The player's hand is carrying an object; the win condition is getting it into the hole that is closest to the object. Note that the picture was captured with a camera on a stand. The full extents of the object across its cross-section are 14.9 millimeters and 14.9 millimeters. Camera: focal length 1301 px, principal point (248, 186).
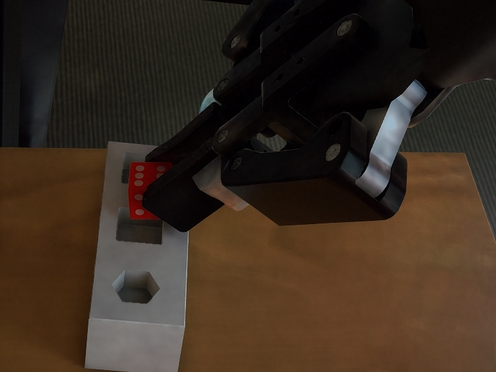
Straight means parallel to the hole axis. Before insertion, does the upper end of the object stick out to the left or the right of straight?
left
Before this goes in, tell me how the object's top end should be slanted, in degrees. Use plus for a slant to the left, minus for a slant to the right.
-7°
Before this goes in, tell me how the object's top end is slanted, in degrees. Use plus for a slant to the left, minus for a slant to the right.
+7°
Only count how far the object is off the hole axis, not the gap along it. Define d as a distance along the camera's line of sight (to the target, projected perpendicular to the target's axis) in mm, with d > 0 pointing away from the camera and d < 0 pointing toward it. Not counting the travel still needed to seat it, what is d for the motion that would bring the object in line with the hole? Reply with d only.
-7
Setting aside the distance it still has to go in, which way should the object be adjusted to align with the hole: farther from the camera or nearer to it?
Nearer
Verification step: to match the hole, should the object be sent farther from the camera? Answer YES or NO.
NO
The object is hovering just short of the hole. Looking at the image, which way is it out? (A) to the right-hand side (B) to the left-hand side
A
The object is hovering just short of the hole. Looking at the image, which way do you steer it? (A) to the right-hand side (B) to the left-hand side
B
